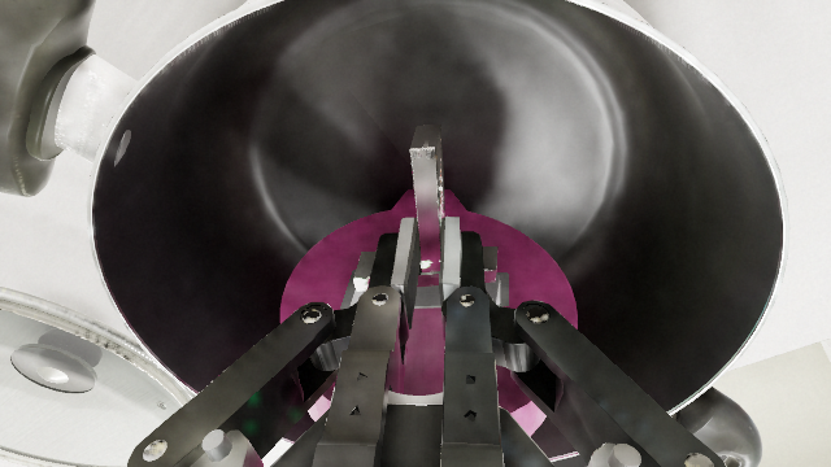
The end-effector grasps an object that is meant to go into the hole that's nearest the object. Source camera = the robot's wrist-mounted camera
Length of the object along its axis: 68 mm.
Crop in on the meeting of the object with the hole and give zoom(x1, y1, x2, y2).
zoom(220, 0, 530, 310)
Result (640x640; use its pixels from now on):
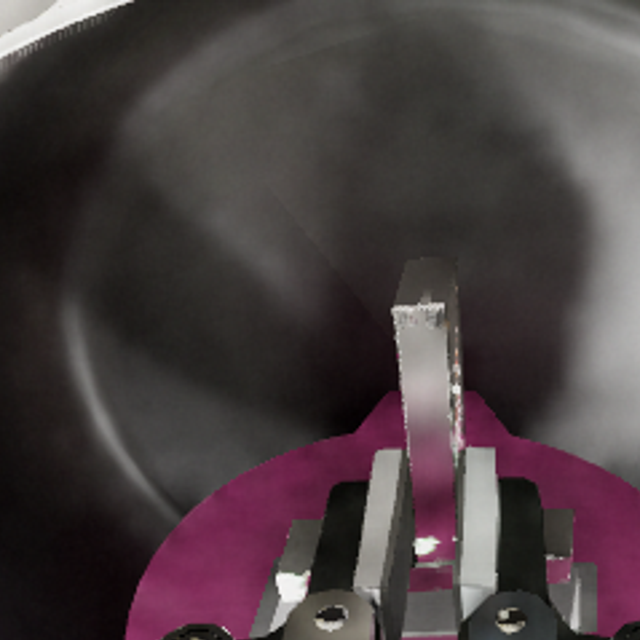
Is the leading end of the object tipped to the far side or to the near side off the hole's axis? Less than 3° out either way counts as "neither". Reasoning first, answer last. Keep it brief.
If it were straight, the object would be seen about 46° from end-on
It's seen about 39° from end-on
Its back end leans 46 - 39 = 7° to the near side, so its leading end points to the far side
Final answer: far side
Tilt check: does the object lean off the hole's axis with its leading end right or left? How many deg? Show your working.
Leading end at (430, 568)
50 mm back along its center line: (407, 373)
If it were straight, that would be at (434, 353)
The difference has a component of 25.9 px left
At about 6.08 px/mm, that's 25.9 / 6.08 = 4.3 mm
Its back end leans asin(4.3 / 50) = 5° that way, so its leading end points right
Final answer: right, 5°
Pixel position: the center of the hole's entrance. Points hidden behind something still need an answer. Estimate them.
(430, 599)
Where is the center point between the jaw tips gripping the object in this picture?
(436, 483)
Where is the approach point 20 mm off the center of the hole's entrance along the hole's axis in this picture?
(431, 527)
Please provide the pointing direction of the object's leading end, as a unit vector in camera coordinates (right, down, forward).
[0.09, 0.70, 0.71]
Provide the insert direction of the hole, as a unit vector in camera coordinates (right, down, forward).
[0.00, 0.77, 0.63]
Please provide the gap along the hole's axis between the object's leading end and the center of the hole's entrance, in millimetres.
8.8 mm
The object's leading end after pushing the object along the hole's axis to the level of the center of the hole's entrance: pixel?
(429, 599)
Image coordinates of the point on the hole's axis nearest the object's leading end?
(430, 569)
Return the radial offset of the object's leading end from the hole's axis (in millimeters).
0.2 mm
